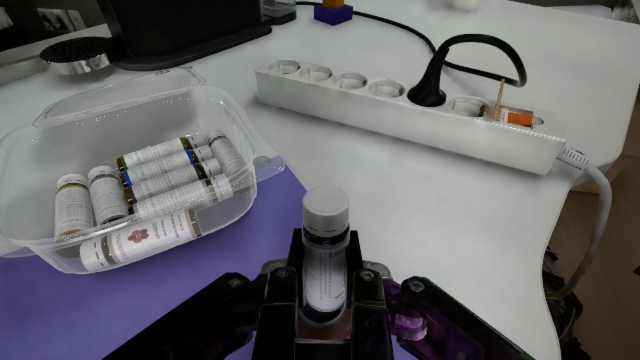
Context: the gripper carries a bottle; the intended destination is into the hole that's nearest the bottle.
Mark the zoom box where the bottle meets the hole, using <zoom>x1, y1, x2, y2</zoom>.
<zoom>220, 160, 420, 360</zoom>
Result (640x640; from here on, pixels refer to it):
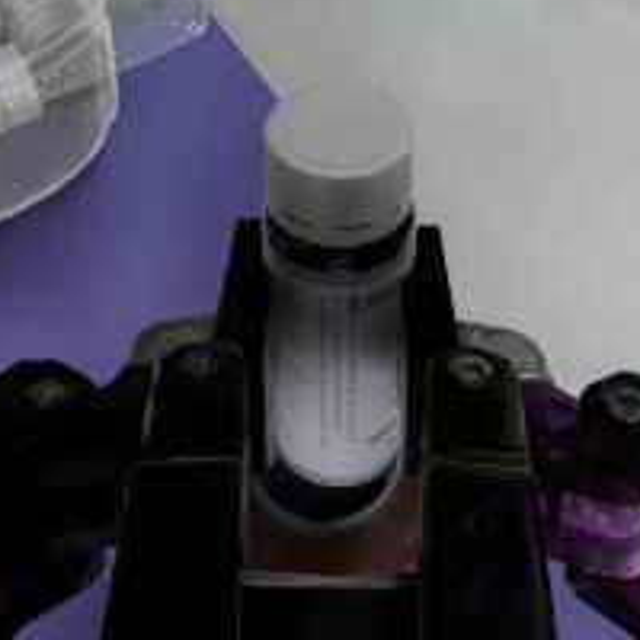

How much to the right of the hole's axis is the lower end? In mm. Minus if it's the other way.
2.3

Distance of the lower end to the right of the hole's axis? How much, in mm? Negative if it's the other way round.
2.3

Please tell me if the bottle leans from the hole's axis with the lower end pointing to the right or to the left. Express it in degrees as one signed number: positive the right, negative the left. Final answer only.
1

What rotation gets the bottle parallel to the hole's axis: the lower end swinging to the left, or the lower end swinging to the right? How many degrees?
1 deg left

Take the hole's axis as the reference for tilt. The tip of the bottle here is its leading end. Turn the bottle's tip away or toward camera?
away

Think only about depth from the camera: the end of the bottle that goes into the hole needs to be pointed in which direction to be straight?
Away from the camera
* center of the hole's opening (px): (325, 448)
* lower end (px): (338, 439)
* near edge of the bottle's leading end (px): (337, 498)
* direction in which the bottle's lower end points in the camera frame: [0.01, 0.80, 0.61]
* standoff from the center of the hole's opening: 2.2 mm
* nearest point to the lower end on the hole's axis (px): (325, 443)
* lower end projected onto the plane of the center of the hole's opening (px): (338, 445)
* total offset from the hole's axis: 2.4 mm
